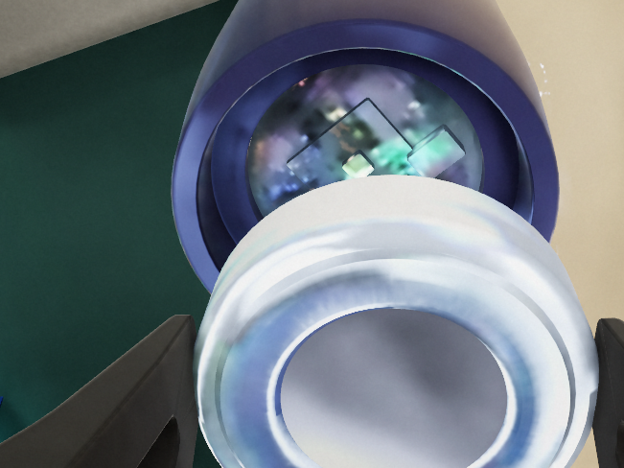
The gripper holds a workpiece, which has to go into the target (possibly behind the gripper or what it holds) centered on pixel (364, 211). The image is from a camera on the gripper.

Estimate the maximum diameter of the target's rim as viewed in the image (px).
335

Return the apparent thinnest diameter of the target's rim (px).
295

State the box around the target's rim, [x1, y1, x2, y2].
[197, 48, 532, 344]

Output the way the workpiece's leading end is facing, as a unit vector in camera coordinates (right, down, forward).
[0.04, -0.42, 0.90]

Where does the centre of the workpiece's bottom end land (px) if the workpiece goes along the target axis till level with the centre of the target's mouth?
(388, 259)

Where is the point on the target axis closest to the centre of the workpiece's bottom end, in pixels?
(363, 290)

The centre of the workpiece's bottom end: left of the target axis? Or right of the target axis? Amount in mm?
4.4 mm right

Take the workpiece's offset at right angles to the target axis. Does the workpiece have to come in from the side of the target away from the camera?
Yes

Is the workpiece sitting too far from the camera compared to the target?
Yes

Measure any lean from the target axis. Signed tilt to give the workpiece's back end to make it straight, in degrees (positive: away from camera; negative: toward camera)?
+2°

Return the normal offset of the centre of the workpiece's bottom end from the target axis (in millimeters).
11.3
